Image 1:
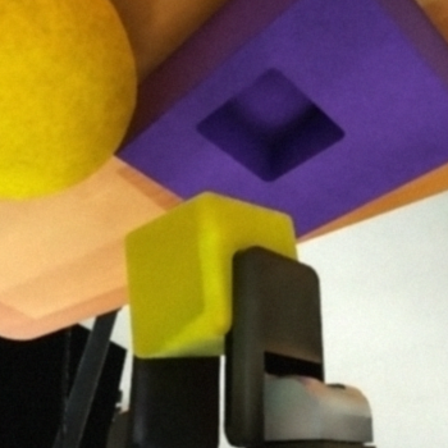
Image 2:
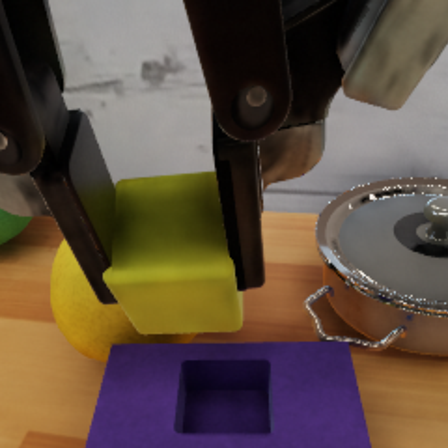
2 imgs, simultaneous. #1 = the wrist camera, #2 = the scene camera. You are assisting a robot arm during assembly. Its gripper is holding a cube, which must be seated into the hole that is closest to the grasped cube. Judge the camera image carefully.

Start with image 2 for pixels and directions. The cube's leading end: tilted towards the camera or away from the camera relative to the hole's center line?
Away
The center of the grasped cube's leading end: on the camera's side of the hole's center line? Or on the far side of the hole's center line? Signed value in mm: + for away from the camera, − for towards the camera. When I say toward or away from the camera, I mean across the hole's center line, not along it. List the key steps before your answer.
Image 2: leading end at [192, 288], hole at [224, 394]
Image 1: leading end at [208, 222], hole at [270, 131]
Let g be the gap along the axis, d the offset away from image 2's camera, and s the offset to the right in image 2
s ≈ -7.0 mm
In image 2 it looks 30.2 mm out along the axis: 0.63 g + 0.78 d + 0.03 s = 30.2
In image 1 it looks 21.6 mm out along the axis: 0.68 g - 0.46 d - 0.57 s = 21.6
Solving: g = 33.8 mm, d = 11.7 mm
Answer: 11.7
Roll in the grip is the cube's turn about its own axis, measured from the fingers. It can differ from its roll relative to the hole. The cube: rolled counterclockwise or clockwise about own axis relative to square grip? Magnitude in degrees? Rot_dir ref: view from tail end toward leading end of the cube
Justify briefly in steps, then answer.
Across its leading end, its midline runs from [143, 291] to [243, 286]
Square in the fingers, that would run from [142, 294] to [243, 283]
So it's rolled about 4° clockwise
Answer: Clockwise, 4 degrees
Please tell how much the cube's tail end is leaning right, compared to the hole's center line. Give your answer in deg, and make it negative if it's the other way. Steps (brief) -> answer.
Leading end at [192, 288]
20 mm back along its center line: [177, 245]
If it were straight, that would be at [185, 225]
The difference has a component of 9.2 px left
At about 4.06 px/mm, that's 9.2 / 4.06 = 2.3 mm
Its tail end leans asin(2.3 / 20) = 7° that way, so its leading end points right
Answer: -7
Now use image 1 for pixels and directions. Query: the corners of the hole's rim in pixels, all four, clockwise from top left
[192, 128], [273, 64], [348, 135], [268, 184]
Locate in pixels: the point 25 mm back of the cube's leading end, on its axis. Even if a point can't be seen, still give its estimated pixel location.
[221, 327]
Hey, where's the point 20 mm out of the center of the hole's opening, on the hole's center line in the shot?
[267, 186]
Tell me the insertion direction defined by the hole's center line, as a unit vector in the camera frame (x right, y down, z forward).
[0.05, -0.82, 0.58]
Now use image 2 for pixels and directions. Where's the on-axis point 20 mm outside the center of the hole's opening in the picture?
[222, 350]
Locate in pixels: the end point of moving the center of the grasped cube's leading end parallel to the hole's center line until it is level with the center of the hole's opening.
[201, 369]
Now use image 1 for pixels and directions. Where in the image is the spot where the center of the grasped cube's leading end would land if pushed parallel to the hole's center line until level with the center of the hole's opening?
[221, 124]
